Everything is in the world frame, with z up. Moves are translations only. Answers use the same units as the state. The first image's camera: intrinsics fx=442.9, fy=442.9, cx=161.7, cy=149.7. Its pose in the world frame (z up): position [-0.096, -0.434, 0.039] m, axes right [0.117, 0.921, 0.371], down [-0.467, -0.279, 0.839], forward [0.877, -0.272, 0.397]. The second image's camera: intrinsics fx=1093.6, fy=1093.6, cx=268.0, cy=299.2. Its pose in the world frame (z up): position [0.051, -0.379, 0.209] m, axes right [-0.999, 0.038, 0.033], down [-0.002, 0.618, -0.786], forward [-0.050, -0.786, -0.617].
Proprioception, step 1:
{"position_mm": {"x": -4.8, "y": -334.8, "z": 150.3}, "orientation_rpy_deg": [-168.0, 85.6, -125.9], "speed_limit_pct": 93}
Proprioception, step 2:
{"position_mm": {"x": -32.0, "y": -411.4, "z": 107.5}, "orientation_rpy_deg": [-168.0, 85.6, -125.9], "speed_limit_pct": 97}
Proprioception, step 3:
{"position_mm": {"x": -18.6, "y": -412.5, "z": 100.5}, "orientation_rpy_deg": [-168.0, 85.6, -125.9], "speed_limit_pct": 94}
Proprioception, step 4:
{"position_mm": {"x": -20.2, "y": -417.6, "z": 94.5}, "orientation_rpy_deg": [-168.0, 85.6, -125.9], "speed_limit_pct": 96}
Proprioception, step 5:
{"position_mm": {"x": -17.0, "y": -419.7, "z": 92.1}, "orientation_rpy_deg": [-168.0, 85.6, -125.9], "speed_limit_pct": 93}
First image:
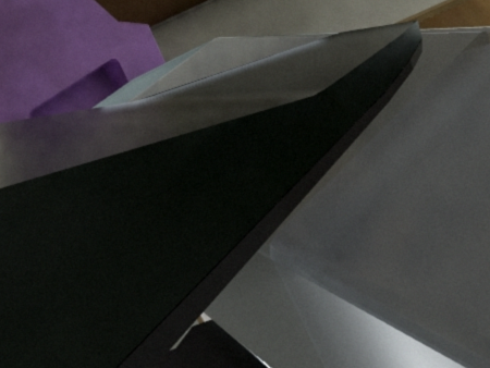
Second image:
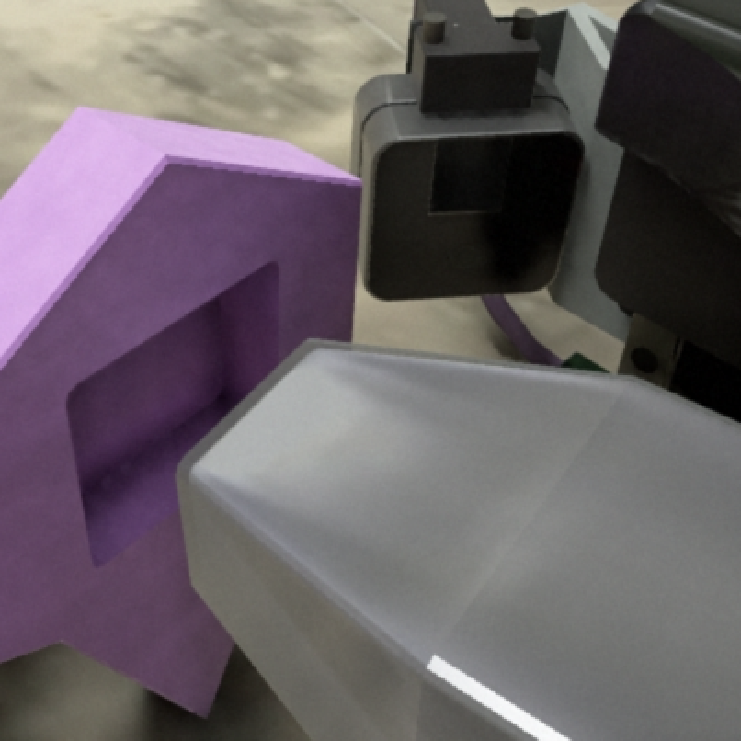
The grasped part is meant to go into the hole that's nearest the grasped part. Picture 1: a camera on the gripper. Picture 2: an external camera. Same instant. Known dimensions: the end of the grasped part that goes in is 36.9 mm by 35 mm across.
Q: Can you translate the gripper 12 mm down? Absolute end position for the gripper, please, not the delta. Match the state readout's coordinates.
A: {"x": -17.0, "y": -419.7, "z": 80.1}

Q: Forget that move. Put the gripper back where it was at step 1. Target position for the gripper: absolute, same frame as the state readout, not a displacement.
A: {"x": -4.8, "y": -334.8, "z": 150.3}
